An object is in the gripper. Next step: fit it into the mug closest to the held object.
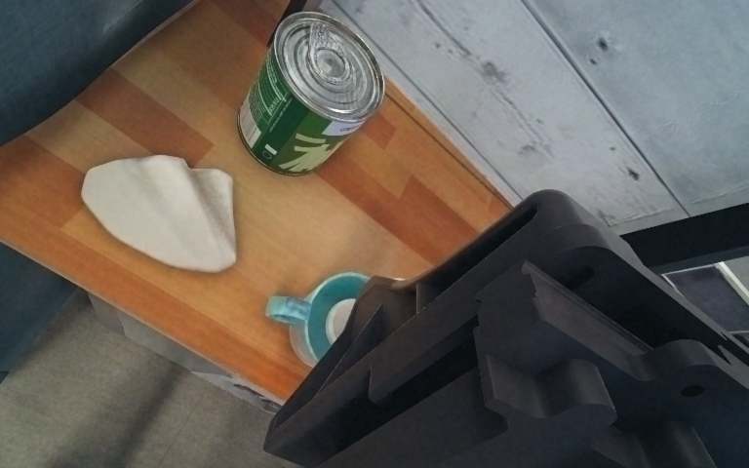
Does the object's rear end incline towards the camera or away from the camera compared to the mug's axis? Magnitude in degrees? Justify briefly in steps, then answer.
If it were straight, the object would be seen about 29° from end-on
It's seen about 27° from end-on
Its rear end leans 29 - 27 = 2° towards the camera, so its leading end points away from the camera
Answer: Towards, 2°

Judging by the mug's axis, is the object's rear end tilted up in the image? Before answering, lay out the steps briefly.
Leading end at x=350, y=327
10 mm back along its center line: x=358, y=324
If it were straight, that would be at x=359, y=325
The difference has a component of 1.2 px up in the image
At about 1.98 px/mm, that's 1.2 / 1.98 = 0.6 mm
Its rear end leans asin(0.6 / 10) = 3° that way, so its leading end points down in the image
Answer: Yes

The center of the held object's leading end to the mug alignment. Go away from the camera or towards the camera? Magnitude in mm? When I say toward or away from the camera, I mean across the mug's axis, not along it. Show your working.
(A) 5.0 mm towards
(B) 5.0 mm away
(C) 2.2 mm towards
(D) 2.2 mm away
Leading end at x=350, y=327, mug at x=354, y=324
Gap along the axis ≈ 3.5 mm
Pushed straight in, it lands at x=347, y=327
Its miss has a component of 8.0 px towards the camera
Scale that way ≈ 1.6 px/mm
Offset = 8.0 / 1.6 = 5.0 mm
Answer: B

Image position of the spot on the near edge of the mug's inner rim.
x=308, y=332

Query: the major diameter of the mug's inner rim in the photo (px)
103 px

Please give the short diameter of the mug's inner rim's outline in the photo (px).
87 px

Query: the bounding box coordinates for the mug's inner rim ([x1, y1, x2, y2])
[308, 275, 395, 377]

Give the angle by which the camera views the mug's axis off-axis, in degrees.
30°

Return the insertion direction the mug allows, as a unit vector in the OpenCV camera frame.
[-0.53, 0.27, 0.80]
